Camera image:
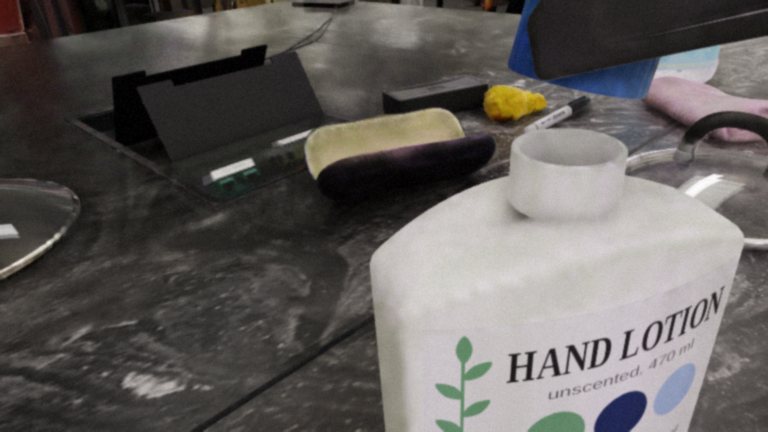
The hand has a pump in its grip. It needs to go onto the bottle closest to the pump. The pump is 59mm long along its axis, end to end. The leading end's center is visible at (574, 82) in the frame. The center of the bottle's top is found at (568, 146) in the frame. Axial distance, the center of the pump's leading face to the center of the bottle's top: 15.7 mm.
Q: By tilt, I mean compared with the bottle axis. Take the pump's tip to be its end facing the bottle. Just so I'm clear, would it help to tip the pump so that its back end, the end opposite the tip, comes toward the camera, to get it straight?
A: Yes
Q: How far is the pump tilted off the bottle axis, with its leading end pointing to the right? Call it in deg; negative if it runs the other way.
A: -11.0
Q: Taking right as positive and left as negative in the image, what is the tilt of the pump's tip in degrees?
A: -11.0°
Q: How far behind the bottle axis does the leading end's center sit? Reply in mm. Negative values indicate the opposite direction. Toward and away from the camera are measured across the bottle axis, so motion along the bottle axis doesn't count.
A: -1.8
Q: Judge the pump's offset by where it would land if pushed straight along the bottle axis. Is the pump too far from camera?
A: No
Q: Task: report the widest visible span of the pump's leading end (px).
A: 142
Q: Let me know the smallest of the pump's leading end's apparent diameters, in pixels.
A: 14
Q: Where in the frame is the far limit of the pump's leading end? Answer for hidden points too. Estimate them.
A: (573, 75)
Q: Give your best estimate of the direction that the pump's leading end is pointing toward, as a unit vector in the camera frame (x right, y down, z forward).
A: [-0.18, 0.91, 0.38]
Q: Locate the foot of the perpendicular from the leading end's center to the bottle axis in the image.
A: (575, 80)
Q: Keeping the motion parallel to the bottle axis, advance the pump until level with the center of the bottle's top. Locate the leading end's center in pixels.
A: (567, 148)
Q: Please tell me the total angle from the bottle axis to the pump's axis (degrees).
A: 14.3
